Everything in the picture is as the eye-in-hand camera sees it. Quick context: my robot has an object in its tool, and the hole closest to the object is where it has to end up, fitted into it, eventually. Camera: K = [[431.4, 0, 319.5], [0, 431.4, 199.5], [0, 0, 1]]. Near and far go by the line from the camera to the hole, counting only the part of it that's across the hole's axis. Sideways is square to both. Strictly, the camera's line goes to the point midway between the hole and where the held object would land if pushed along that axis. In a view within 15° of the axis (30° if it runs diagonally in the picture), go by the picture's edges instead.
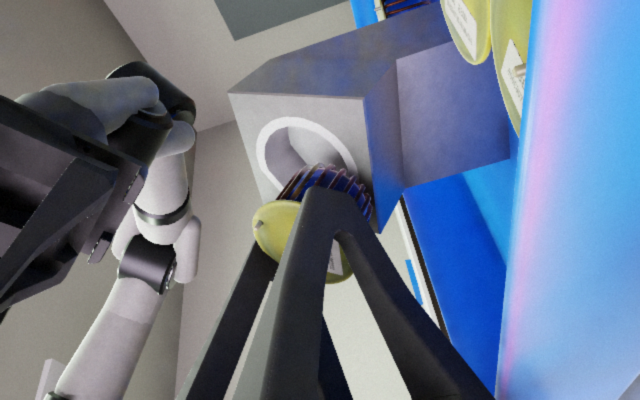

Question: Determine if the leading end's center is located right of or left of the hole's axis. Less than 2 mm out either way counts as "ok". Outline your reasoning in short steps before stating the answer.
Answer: Leading end at [334, 193], hole at [305, 169]
Gap along the axis ≈ 2.1 mm
Pushed straight in, it lands at [336, 189]
Its miss has a component of 37.3 px right
Scale that way ≈ 2.79 px/mm
Offset = 37.3 / 2.79 = 13.4 mm
So: Right
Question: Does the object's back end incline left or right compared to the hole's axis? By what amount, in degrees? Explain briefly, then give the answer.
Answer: Leading end at [334, 193]
10 mm back along its center line: [323, 211]
If it were straight, that would be at [321, 210]
The difference has a component of 1.6 px right
At about 2.95 px/mm, that's 1.6 / 2.95 = 0.5 mm
Its back end leans asin(0.5 / 10) = 3° that way, so its leading end points left
So: Right, 3 degrees
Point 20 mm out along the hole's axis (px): [277, 202]
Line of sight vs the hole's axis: 46 degrees
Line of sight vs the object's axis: 47 degrees
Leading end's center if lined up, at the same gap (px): [302, 172]
